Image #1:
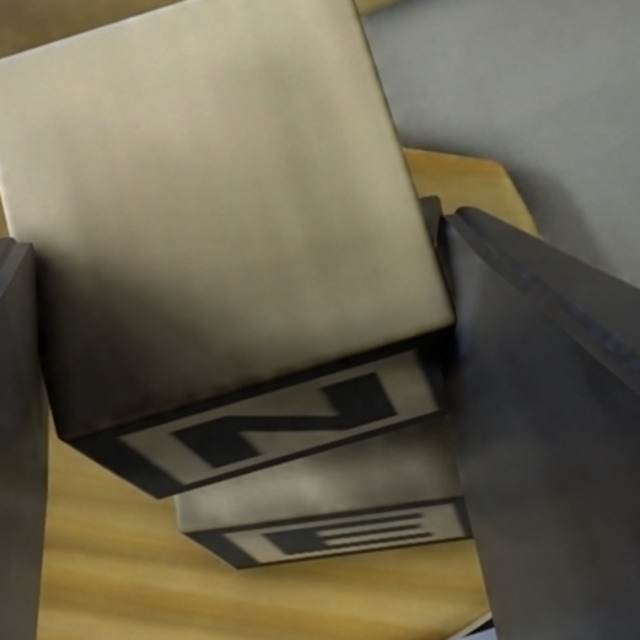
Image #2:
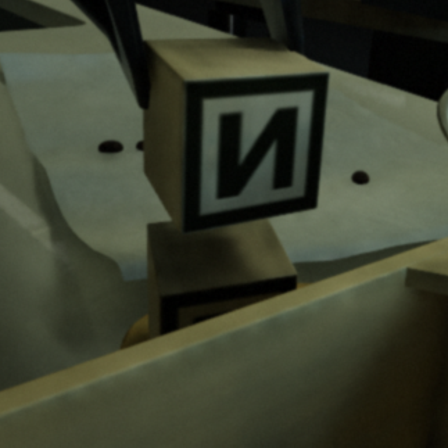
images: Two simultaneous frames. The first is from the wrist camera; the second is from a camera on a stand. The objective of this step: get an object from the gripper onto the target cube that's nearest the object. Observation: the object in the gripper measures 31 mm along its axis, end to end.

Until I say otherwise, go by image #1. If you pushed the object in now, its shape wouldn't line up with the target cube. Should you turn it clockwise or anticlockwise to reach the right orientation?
Turn it clockwise.

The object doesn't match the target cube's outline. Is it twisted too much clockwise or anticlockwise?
anticlockwise

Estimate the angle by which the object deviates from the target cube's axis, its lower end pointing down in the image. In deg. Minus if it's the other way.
0

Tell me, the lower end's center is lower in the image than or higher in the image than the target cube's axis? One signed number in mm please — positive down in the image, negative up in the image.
-2.7

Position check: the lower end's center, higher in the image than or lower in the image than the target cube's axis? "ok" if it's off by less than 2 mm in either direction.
higher

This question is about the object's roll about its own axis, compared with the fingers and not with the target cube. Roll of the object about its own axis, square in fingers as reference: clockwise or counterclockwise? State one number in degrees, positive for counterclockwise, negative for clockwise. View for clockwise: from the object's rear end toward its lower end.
11
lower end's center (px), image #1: [270, 293]
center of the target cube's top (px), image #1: [309, 360]
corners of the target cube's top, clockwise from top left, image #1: [144, 239], [440, 191], [489, 492], [175, 535]
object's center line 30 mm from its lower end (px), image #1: [208, 189]
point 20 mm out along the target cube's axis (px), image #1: [277, 310]
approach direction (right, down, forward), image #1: [0.20, 0.31, 0.93]
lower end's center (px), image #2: [228, 190]
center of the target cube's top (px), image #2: [219, 246]
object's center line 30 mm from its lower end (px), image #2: [232, 57]
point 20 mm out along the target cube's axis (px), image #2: [221, 167]
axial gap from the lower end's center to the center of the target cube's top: 15.6 mm
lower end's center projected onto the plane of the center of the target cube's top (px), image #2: [226, 252]
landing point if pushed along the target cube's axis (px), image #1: [295, 333]
